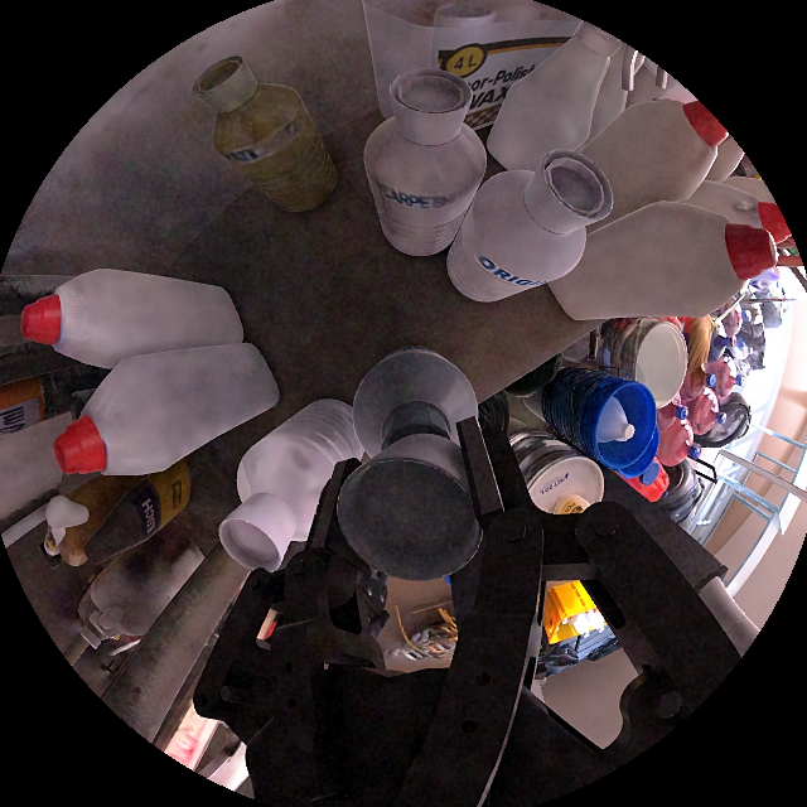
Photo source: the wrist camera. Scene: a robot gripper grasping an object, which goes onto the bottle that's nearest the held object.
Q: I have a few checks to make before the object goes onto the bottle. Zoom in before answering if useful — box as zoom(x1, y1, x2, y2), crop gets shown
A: zoom(330, 390, 500, 560)
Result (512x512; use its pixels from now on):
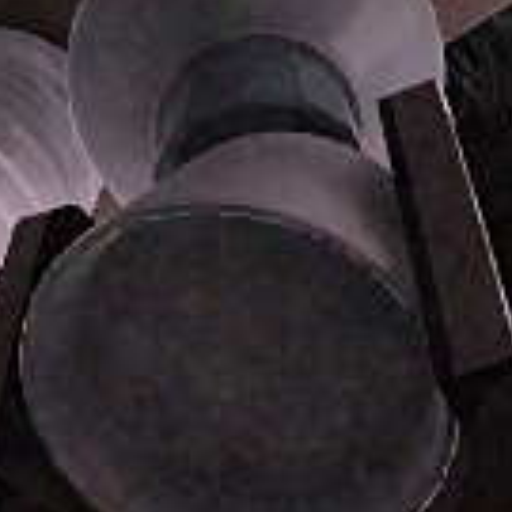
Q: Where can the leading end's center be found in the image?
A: [288, 275]
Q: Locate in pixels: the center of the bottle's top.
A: [263, 199]
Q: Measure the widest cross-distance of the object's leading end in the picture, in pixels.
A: 298
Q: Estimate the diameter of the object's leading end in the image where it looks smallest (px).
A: 268
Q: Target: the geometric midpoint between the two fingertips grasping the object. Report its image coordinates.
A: [249, 234]
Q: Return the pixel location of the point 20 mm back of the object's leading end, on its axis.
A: [255, 350]
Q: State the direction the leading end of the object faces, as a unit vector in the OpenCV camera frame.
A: [0.24, -0.15, 0.96]
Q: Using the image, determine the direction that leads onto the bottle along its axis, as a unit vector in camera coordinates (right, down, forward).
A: [0.02, -0.23, 0.97]
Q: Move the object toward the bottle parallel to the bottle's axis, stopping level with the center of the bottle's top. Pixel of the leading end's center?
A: [280, 200]
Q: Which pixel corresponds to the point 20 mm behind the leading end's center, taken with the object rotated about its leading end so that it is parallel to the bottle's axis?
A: [297, 364]
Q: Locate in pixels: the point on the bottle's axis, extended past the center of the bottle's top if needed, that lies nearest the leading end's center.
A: [268, 273]
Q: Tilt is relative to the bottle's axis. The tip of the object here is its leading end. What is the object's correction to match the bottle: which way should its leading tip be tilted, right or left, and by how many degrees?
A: Left, 12 degrees
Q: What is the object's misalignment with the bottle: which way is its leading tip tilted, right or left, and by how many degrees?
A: Right, 12 degrees
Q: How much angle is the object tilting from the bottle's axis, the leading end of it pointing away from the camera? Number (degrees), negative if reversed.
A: 6
